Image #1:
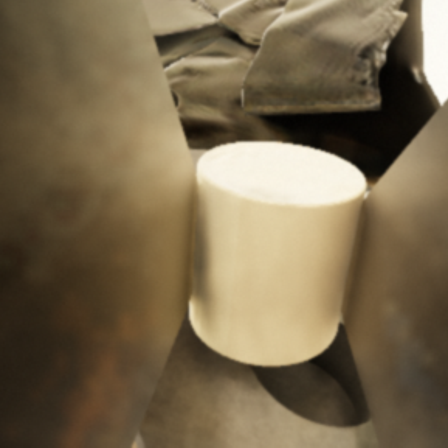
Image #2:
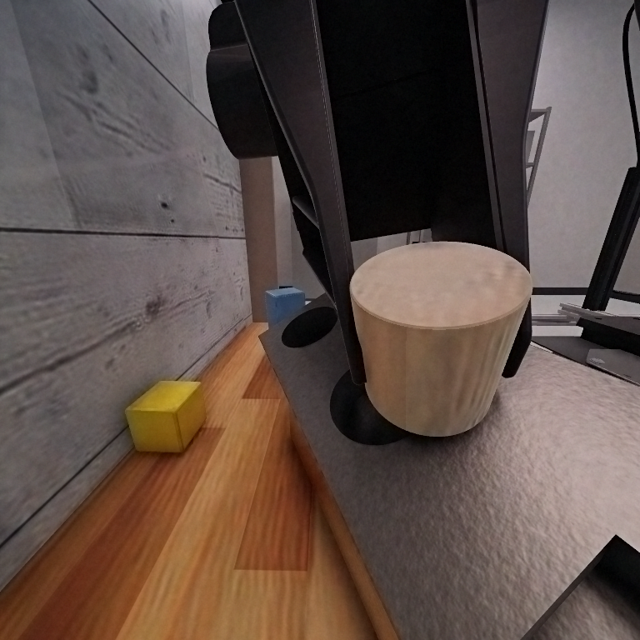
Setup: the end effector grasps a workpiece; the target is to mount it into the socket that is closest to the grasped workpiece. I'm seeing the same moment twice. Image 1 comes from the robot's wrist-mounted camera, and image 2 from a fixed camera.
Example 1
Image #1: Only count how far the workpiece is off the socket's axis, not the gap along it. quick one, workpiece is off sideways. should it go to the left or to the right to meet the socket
to the right

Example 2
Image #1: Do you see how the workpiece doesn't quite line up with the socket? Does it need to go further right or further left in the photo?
It needs to go further right.

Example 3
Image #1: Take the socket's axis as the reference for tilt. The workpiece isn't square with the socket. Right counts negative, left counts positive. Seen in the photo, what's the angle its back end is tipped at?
13°
